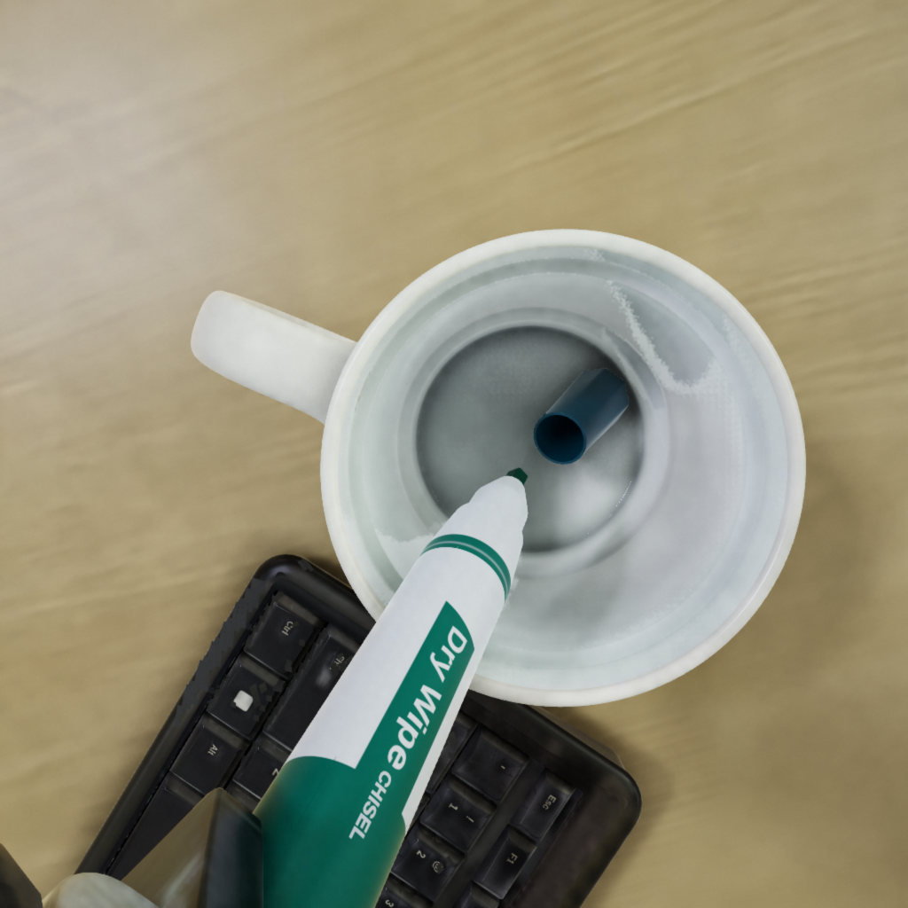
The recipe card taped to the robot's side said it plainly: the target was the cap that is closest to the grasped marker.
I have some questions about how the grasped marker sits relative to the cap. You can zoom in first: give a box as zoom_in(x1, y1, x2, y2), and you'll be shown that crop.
zoom_in(430, 370, 630, 570)
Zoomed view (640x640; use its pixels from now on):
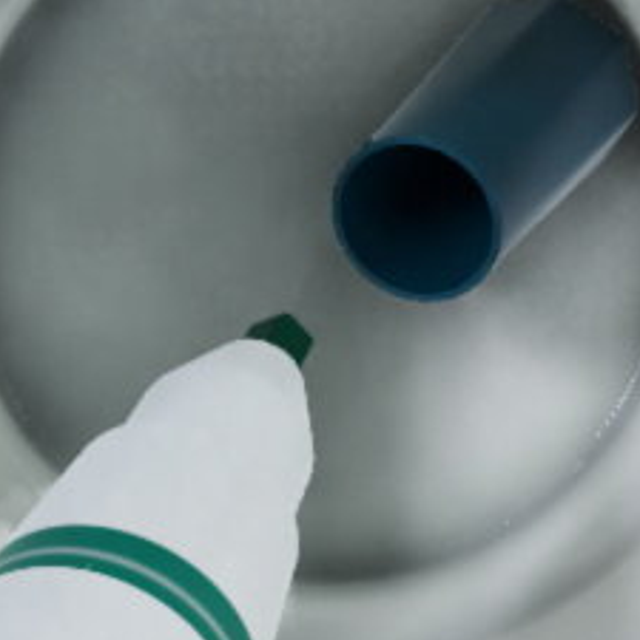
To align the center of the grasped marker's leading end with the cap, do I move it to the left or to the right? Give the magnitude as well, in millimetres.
0.2 mm left
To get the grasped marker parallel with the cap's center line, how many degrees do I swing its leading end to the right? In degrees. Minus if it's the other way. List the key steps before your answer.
Leading end at (278, 330)
30 mm back along its center line: (143, 578)
If it were straight, that would be at (84, 527)
The difference has a component of 59.2 px to the right
At about 15.37 px/mm, that's 59.2 / 15.37 = 3.9 mm
Its back end leans asin(3.9 / 30) = 7° that way, so its leading end points to the left
Answer: 7
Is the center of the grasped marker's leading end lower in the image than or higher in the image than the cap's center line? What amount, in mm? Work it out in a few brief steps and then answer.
Leading end at (278, 330), cap at (415, 220)
Gap along the axis ≈ 29.0 mm
Pushed straight in, it lands at (420, 185)
Its miss has a component of 35.2 px toward the top of the picture
Scale that way ≈ 11.45 px/mm
Offset = 35.2 / 11.45 = 3.1 mm
Answer: 3.1 mm higher
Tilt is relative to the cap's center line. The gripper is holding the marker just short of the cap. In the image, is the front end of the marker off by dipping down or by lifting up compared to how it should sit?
up
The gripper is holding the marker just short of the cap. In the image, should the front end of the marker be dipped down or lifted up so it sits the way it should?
down
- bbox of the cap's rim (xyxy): [339, 144, 492, 294]
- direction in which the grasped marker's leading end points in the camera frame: [0.34, -0.48, 0.81]
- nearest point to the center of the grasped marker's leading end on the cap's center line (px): (273, 368)
